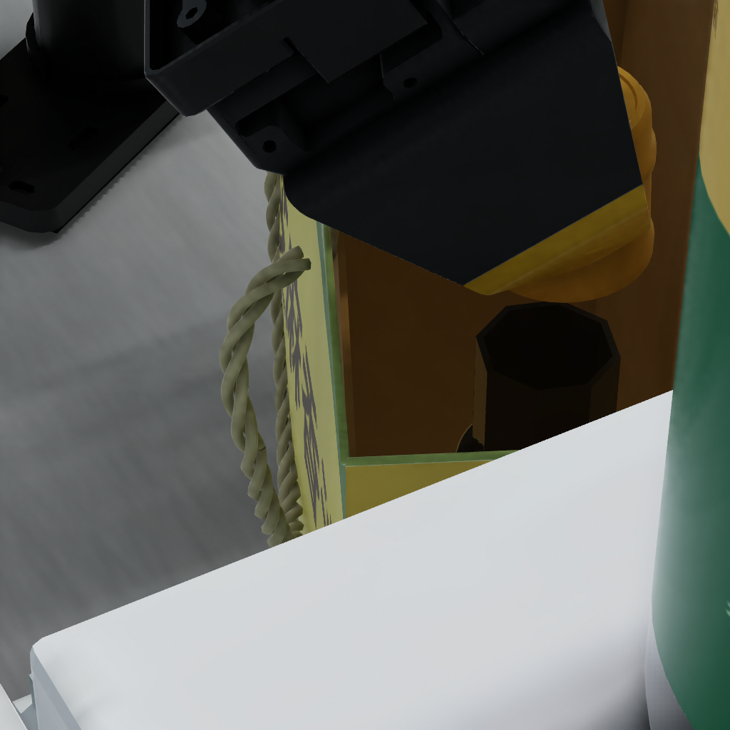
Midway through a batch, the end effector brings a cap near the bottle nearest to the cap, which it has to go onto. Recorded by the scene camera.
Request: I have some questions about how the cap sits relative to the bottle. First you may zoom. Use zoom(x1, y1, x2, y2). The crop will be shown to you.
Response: zoom(340, 70, 720, 450)
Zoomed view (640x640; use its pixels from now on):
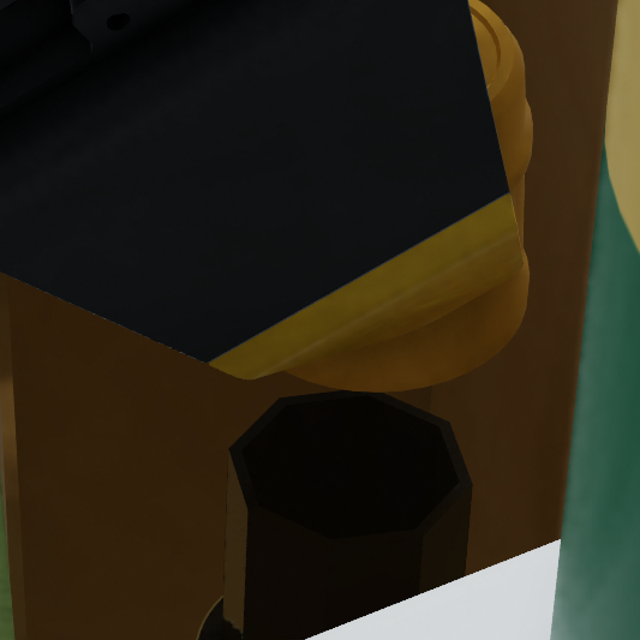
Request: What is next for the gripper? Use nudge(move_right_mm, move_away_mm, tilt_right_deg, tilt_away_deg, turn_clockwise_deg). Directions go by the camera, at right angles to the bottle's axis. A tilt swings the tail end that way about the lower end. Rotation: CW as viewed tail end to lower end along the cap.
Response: nudge(-2.0, -6.7, 3, 1, 0)
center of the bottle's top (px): (350, 465)
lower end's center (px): (378, 294)
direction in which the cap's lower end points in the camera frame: [0.06, 0.74, 0.68]
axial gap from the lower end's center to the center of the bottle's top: 20 mm
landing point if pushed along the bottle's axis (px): (370, 428)
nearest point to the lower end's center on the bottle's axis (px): (358, 331)
